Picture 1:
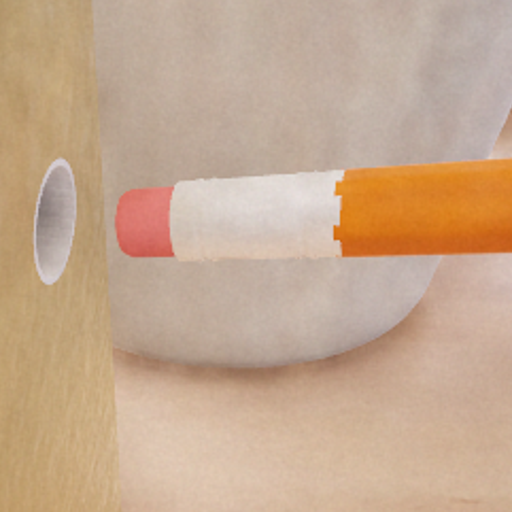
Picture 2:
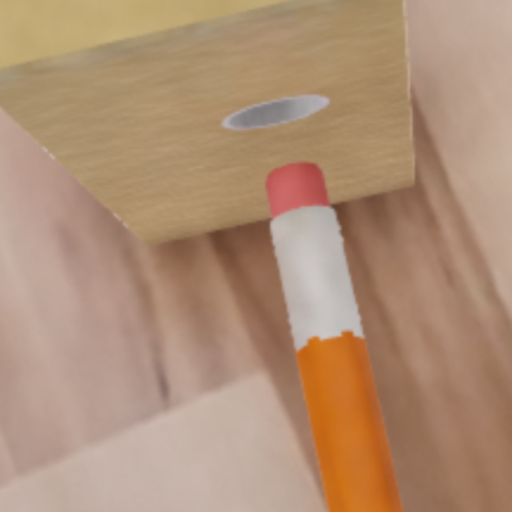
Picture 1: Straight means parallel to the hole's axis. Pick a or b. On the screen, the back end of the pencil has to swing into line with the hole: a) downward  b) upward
a
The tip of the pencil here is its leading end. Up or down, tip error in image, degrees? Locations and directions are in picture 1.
Down 8.2°
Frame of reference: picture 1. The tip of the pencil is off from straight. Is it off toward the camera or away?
away
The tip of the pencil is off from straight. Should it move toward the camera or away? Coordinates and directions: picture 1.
toward
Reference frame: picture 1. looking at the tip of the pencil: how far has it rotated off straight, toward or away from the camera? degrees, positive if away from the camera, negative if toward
+5.6°
